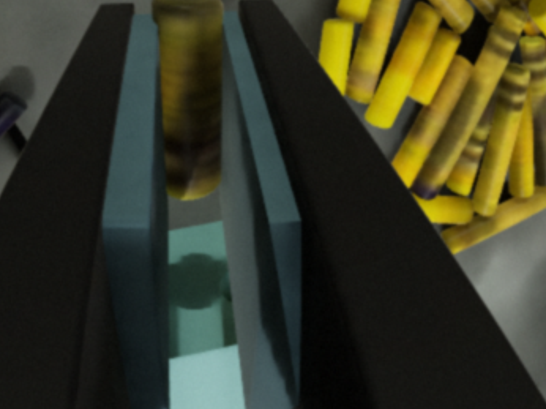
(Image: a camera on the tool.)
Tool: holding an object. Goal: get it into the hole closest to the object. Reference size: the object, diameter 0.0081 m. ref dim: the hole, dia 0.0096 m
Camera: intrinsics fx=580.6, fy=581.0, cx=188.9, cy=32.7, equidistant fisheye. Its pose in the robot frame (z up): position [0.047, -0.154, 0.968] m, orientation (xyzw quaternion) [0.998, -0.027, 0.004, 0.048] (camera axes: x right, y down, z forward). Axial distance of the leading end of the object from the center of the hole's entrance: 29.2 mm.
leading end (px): (191,188)
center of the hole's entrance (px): (246,285)
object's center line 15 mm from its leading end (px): (190,90)
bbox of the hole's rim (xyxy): [219, 266, 274, 305]
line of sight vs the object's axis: 52°
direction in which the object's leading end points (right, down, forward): [0.01, 0.92, 0.38]
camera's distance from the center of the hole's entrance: 10.5 cm
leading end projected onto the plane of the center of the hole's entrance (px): (199,321)
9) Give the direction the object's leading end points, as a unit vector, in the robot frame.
[-0.03, -0.96, -0.29]
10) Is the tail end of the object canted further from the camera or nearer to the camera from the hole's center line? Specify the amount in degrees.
1° further
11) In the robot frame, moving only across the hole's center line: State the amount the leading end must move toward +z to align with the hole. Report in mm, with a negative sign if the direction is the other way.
-7.2
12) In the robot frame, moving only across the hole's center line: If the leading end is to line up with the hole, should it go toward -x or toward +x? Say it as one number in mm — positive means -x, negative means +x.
-8.6
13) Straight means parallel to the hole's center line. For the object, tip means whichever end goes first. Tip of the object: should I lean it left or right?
Right.
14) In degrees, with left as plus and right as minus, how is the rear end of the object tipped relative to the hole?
-2°
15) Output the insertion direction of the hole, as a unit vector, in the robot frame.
[0.00, -0.95, -0.31]
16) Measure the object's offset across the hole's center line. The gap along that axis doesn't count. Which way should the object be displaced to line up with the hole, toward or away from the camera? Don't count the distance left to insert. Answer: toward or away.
away
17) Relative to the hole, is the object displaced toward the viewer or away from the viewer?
Toward the viewer
